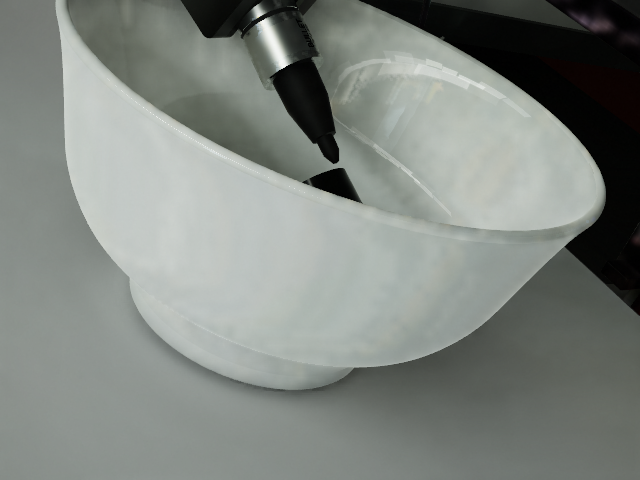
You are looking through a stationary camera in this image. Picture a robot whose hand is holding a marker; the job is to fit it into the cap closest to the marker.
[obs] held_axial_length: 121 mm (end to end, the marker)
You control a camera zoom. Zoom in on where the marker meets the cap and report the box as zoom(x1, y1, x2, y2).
zoom(270, 50, 440, 220)
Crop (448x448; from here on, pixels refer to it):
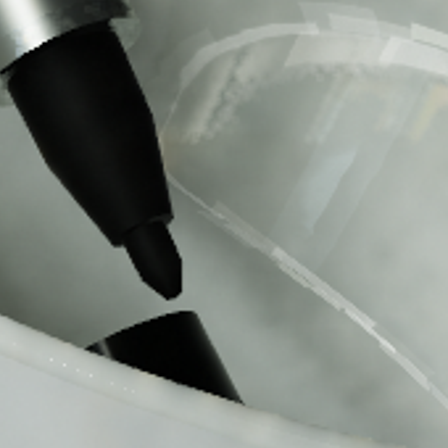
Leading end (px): (175, 298)
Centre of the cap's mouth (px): (118, 351)
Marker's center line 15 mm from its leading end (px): (104, 149)
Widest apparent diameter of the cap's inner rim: 152 px
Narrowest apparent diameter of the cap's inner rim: 30 px
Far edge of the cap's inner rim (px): (125, 364)
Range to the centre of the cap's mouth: 25.4 cm
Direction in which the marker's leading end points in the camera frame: [0.42, 0.89, -0.16]
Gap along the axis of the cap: 1.7 mm
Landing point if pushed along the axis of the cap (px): (183, 315)
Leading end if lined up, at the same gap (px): (110, 334)
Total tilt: 0°
